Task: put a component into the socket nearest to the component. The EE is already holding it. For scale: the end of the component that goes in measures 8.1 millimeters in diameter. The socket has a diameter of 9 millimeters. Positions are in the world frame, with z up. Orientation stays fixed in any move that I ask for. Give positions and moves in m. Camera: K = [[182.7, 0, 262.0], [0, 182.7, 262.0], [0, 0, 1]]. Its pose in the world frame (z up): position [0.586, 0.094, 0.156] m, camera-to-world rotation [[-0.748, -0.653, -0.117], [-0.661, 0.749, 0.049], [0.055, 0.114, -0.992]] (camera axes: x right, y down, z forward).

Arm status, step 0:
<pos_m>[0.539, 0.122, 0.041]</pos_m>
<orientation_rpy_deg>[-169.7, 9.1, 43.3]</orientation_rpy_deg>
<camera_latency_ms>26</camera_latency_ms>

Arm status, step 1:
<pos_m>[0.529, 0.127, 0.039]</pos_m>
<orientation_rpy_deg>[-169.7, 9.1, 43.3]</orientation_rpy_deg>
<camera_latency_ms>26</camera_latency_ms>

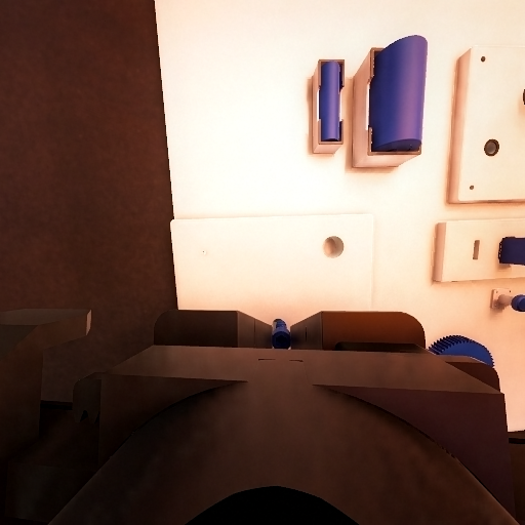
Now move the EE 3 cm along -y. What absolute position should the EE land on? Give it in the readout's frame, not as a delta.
[0.529, 0.097, 0.039]
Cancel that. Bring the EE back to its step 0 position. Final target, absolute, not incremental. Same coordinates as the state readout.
[0.539, 0.122, 0.041]
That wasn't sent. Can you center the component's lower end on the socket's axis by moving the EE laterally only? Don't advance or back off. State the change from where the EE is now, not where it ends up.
[0.002, 0.001, 0.000]
